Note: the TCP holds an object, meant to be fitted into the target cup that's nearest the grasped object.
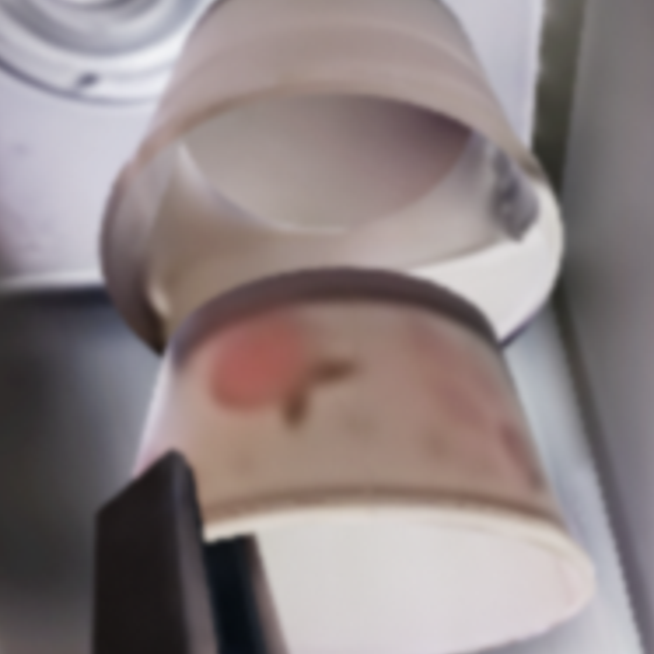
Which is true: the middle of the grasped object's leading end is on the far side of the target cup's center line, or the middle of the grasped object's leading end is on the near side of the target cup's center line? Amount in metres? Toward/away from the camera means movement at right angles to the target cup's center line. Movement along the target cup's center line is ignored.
0.0079 m to the far side

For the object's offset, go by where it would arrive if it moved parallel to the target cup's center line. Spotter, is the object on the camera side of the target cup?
No

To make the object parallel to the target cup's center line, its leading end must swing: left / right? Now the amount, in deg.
1° right

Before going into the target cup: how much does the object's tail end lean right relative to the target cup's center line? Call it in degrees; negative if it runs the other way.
1

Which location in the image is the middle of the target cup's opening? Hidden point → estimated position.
(328, 278)

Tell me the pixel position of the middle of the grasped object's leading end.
(331, 372)

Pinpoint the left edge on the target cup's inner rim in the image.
(114, 283)

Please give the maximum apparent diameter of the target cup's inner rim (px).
437

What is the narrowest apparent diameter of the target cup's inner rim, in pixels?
306

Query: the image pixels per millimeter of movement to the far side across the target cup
2.4

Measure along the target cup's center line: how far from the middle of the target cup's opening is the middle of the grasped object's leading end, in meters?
0.0278 m

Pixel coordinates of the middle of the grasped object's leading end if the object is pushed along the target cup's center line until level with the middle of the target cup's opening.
(330, 297)
